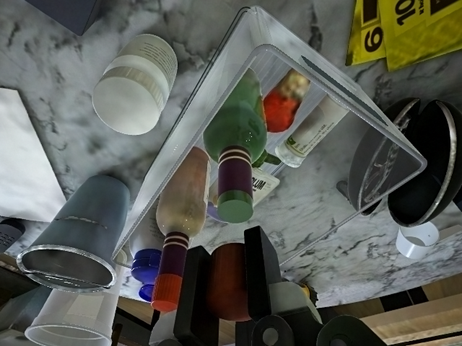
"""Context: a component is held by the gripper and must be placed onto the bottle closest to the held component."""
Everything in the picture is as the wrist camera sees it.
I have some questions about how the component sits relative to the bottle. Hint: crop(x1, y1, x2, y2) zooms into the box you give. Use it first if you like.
crop(160, 136, 370, 346)
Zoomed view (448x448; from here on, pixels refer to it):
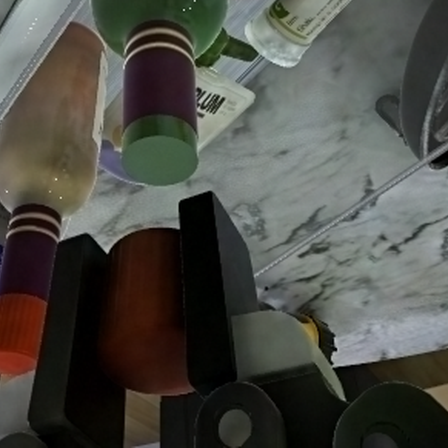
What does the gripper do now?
Swing the component's rear end 8.0 degrees away from the camera, pivoting on its leading end. Shift the component 7.9 mm away from the camera. Then guide it straight on.
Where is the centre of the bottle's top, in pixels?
[159, 162]
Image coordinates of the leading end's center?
[162, 264]
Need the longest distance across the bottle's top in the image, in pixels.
77
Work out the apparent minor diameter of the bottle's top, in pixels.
50
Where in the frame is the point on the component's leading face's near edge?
[162, 225]
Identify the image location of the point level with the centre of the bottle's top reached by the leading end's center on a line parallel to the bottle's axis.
[161, 142]
